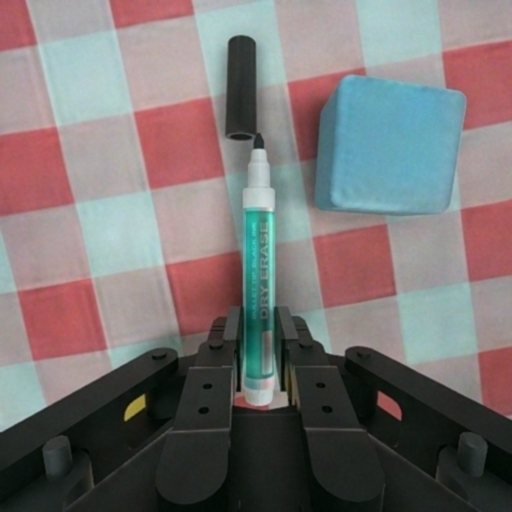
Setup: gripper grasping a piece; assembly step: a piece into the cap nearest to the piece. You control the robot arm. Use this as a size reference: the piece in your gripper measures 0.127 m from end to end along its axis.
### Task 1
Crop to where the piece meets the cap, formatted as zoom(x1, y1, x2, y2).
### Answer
zoom(220, 90, 320, 190)
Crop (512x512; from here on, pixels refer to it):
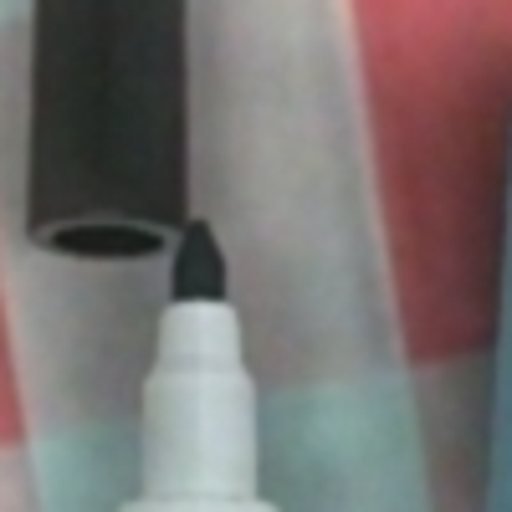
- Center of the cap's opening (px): (108, 240)
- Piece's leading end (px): (198, 220)
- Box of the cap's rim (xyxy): [52, 225, 163, 255]
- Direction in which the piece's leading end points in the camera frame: [0.00, -1.00, -0.04]
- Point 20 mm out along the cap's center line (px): (105, 449)
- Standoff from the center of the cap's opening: 0.6 mm
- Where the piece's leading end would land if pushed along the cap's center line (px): (198, 213)
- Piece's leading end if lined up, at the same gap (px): (107, 246)
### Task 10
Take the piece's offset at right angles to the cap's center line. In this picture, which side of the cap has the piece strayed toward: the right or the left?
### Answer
It has strayed toward the right.
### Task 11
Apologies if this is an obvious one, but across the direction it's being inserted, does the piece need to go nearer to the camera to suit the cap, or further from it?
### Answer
further
